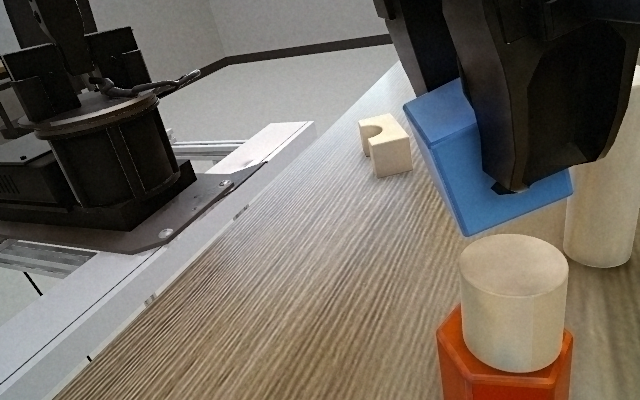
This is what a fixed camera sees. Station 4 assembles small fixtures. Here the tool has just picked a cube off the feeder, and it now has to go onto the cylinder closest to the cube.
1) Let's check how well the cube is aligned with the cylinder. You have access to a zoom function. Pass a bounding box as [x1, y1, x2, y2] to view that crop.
[250, 10, 640, 400]
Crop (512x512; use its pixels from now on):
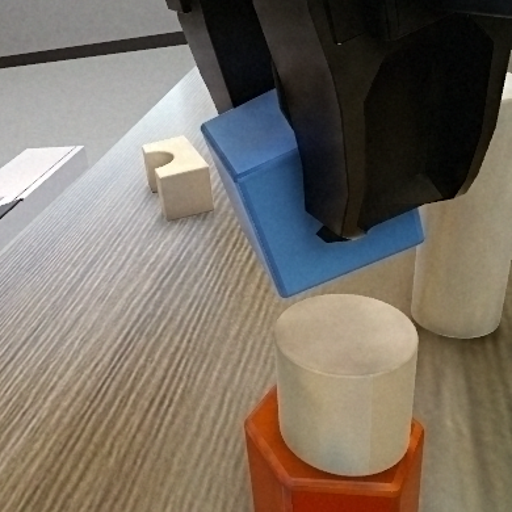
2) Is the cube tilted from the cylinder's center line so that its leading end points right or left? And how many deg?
Right, 12.5°
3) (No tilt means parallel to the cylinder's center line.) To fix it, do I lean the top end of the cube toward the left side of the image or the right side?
Right side
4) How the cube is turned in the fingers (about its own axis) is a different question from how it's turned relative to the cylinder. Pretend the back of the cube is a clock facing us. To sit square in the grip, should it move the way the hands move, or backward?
It should move backward, 8.8°.
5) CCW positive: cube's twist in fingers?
-8.8°
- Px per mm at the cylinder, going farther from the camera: 2.9
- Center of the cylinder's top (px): (342, 330)
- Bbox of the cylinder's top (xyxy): [273, 292, 419, 375]
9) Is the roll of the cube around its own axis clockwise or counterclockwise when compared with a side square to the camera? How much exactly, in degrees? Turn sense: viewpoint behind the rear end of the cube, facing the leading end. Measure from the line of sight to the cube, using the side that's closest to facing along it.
Counterclockwise, 11.9°
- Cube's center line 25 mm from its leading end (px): (289, 133)
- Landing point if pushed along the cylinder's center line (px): (325, 317)
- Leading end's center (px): (323, 235)
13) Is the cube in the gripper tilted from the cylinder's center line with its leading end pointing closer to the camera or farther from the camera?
Farther
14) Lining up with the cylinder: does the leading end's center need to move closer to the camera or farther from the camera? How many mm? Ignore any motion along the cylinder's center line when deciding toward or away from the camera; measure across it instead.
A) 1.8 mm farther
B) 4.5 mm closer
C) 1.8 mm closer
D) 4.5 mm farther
B
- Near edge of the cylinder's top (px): (344, 375)
